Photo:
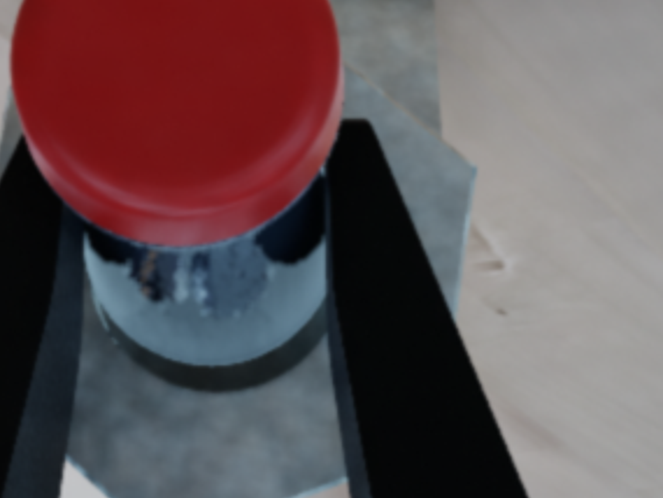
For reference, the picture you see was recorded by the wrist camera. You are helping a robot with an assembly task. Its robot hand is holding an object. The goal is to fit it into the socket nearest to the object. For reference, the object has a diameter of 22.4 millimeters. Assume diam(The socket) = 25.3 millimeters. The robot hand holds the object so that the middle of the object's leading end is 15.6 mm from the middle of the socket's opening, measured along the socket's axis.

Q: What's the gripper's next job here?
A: It's lined up and straight, so slide it straight in.
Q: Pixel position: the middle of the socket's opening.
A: [216, 260]
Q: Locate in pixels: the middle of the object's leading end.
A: [211, 239]
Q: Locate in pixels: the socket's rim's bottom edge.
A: [217, 392]
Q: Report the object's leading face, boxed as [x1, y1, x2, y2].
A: [86, 116, 337, 367]
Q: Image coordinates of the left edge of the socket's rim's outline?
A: [87, 260]
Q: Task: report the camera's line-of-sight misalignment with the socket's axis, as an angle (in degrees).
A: 7 degrees
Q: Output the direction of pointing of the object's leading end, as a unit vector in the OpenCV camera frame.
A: [0.05, 0.29, 0.96]
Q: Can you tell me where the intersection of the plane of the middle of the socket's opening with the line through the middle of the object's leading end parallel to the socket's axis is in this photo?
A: [213, 261]
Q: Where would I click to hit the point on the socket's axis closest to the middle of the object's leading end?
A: [214, 237]
